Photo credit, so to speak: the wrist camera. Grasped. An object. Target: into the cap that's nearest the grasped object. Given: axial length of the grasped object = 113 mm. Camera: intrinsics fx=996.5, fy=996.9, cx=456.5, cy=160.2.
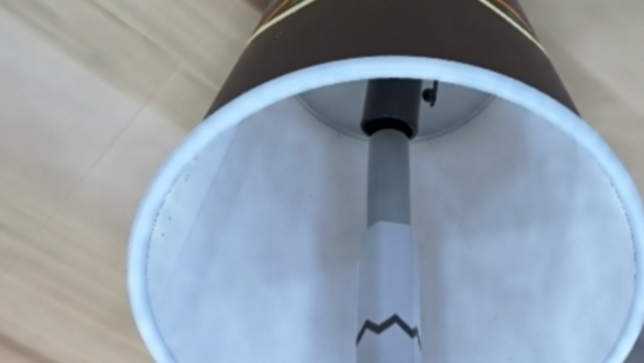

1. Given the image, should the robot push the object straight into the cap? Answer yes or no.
No. Swing the object's rear end 5 deg left and 21 deg farther from the camera, pivoting on its leading end. Shift the object 0.5 mm closer to the camera. Then push it straight in.

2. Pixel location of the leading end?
[388, 144]

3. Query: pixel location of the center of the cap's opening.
[388, 130]

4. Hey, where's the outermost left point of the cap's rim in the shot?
[364, 127]

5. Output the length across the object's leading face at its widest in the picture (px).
42 px

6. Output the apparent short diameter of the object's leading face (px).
31 px

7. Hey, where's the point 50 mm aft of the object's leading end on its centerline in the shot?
[388, 340]

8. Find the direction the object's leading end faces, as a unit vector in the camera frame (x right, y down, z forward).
[-0.05, -0.70, 0.71]

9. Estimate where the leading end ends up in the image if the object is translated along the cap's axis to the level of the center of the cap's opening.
[390, 131]
